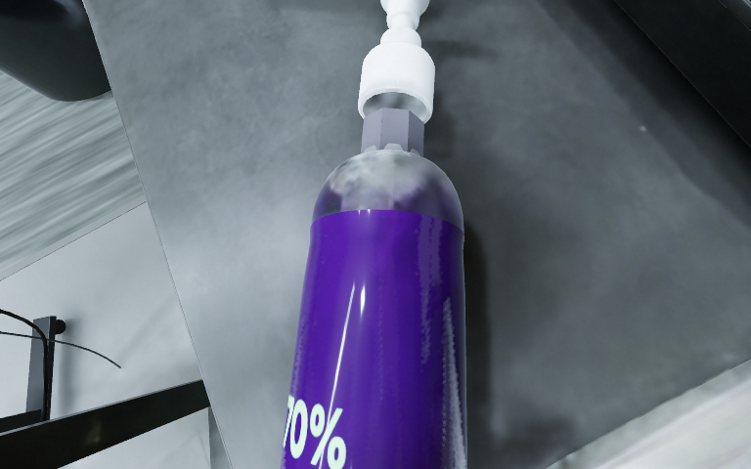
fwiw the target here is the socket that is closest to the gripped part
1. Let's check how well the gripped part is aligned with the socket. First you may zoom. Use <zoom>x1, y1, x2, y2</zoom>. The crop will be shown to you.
<zoom>250, 40, 540, 330</zoom>
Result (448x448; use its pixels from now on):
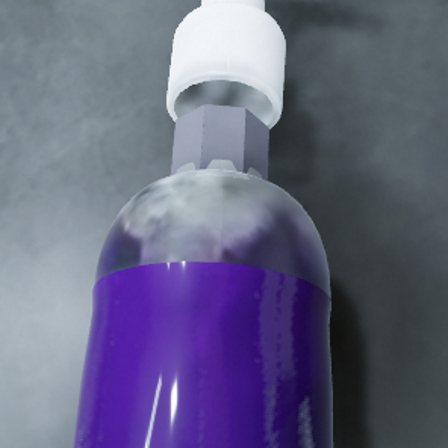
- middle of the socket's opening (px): [223, 111]
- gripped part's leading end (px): [220, 134]
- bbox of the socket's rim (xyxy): [173, 79, 273, 137]
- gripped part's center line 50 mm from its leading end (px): [208, 351]
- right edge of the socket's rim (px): [273, 115]
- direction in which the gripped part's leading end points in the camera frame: [0.06, -0.95, 0.30]
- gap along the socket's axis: 8 mm
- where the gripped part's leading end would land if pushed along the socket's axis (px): [223, 104]
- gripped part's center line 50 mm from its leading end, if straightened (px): [201, 354]
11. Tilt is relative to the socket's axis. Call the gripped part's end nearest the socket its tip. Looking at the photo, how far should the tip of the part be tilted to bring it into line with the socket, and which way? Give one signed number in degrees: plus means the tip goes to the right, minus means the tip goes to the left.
2°
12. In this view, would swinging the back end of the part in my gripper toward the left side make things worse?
No
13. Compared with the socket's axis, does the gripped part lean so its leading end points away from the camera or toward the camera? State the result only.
away
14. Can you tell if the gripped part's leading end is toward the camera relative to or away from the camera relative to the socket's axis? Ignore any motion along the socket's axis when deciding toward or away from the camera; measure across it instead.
toward
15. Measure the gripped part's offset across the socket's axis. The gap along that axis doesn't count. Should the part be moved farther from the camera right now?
Yes
